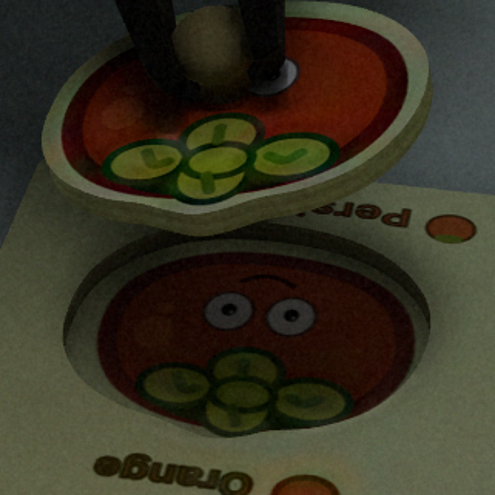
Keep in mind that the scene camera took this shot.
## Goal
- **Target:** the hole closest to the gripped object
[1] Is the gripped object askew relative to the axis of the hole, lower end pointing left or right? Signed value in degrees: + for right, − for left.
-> 11

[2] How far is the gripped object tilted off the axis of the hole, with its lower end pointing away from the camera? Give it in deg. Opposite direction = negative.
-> -1

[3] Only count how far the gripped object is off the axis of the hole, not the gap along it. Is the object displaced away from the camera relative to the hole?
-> No

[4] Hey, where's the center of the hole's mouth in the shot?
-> x=247, y=321

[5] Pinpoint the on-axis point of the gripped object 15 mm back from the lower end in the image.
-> x=215, y=31

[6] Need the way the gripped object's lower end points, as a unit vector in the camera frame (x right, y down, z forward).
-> [0.16, 0.70, 0.69]

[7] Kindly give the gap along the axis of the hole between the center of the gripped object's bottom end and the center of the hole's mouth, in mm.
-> 38.7 mm

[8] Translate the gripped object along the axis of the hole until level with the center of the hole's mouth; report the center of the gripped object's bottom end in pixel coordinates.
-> x=249, y=330
